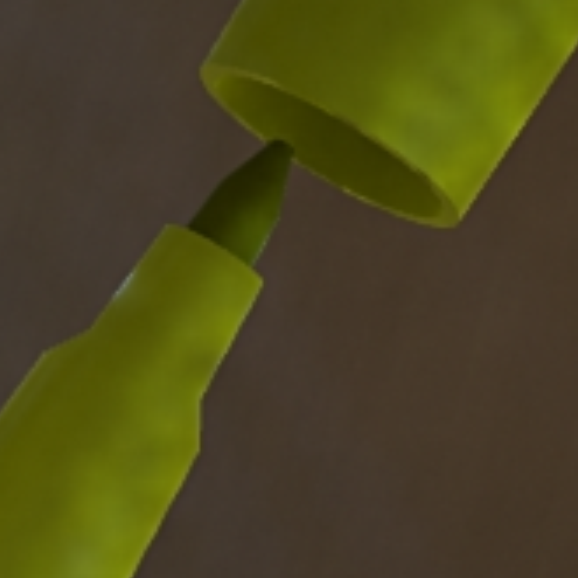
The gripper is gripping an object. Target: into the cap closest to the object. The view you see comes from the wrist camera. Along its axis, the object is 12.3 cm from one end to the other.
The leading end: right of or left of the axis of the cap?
Left

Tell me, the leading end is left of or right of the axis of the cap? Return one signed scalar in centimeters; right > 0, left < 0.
-0.17

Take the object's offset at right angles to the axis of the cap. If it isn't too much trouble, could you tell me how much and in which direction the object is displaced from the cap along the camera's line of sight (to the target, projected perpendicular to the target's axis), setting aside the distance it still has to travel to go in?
3.3 mm away from the camera
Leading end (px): (284, 144)
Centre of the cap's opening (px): (327, 147)
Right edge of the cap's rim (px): (442, 215)
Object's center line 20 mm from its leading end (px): (50, 513)
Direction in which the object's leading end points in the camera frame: [0.54, -0.84, 0.02]
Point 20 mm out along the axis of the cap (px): (86, 530)
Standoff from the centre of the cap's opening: 0.02 cm
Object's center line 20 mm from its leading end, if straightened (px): (51, 514)
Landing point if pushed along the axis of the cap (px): (286, 140)
